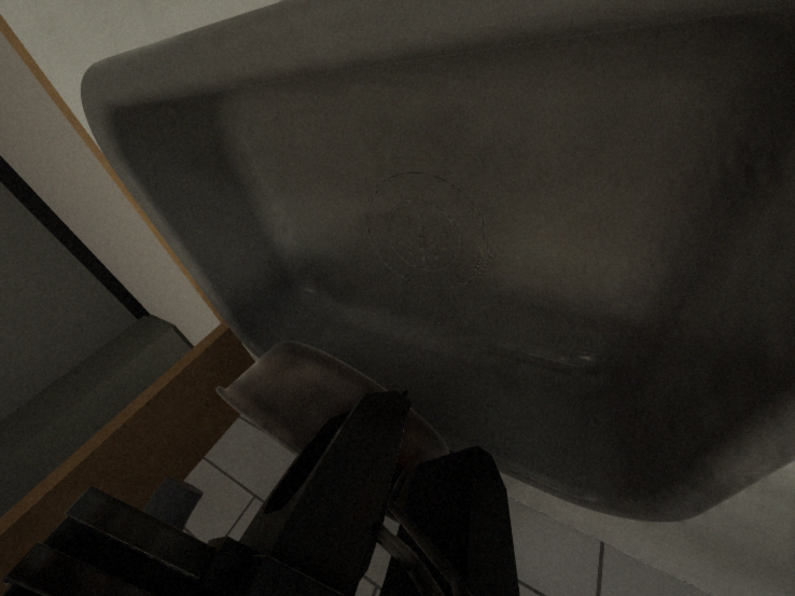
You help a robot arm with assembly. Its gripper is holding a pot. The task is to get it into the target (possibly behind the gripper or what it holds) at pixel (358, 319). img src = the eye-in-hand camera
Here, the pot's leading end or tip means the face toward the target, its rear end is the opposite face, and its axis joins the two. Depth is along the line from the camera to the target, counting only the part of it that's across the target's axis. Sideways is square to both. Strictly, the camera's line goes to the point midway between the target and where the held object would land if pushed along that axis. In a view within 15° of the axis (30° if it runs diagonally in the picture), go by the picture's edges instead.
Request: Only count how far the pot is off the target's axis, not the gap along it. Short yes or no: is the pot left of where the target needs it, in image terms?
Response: No
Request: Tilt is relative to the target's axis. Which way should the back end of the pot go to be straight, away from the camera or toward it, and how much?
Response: Toward the camera, 11.9 degrees.
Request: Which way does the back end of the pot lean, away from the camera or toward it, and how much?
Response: Away from the camera, 11.9 degrees.
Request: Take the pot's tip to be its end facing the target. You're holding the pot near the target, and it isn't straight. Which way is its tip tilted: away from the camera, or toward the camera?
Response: toward
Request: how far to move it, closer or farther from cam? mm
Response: closer, 26.0 mm
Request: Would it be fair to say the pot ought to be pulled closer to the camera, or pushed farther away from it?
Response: pulled
